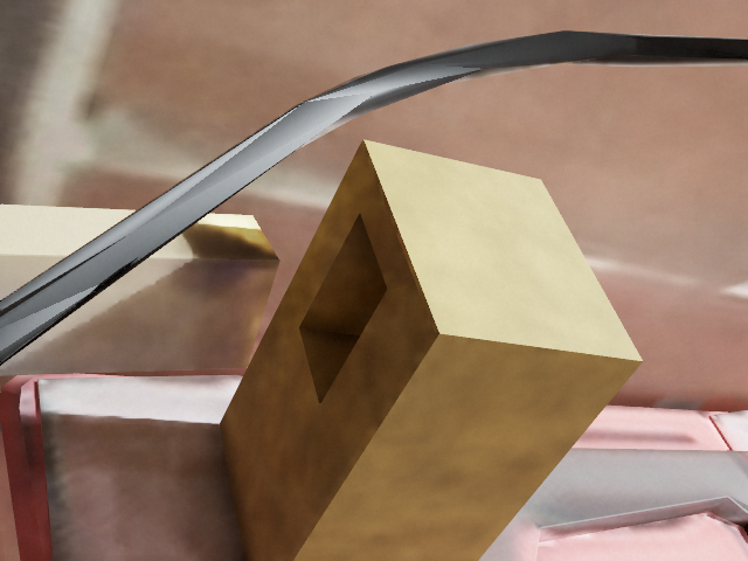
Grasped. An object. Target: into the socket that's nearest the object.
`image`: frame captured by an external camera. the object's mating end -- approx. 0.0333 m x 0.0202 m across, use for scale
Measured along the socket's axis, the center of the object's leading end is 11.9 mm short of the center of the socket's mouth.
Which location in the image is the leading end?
(250, 292)
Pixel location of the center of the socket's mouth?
(339, 309)
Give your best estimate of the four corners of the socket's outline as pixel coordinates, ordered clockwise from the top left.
(359, 212), (387, 289), (319, 405), (299, 327)
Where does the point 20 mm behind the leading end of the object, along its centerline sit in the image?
(173, 292)
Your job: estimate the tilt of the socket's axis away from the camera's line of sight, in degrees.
65
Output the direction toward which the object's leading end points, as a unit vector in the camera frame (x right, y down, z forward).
[0.87, 0.02, 0.50]
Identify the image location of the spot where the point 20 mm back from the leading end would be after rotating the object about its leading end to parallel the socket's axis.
(173, 281)
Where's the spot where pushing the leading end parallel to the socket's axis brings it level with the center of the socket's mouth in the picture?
(294, 299)
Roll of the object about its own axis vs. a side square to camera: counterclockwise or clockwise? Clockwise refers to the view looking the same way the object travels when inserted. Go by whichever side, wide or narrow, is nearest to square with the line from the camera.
clockwise
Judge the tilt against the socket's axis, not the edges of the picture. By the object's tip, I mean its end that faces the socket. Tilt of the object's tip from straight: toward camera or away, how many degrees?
Away, 3°
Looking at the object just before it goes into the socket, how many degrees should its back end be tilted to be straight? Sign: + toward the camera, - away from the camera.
-3°
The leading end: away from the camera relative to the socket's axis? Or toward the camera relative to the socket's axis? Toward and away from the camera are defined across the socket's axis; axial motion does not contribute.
away
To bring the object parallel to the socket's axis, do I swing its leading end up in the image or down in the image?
down
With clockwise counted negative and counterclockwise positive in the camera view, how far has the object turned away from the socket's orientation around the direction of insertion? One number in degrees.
+9°
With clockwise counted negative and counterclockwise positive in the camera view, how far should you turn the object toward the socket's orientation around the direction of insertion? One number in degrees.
-9°
